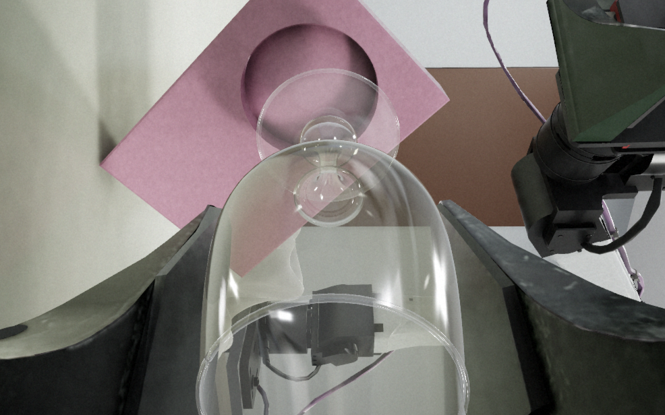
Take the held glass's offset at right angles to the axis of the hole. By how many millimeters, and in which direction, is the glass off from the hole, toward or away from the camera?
11.1 mm away from the camera
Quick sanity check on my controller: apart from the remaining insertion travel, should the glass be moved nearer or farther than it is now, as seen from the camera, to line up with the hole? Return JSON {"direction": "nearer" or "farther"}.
{"direction": "nearer"}
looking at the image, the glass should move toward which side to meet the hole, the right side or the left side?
the left side
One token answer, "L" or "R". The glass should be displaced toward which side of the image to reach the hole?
L
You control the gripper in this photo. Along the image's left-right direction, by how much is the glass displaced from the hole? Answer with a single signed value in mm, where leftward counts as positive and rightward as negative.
-8.9 mm
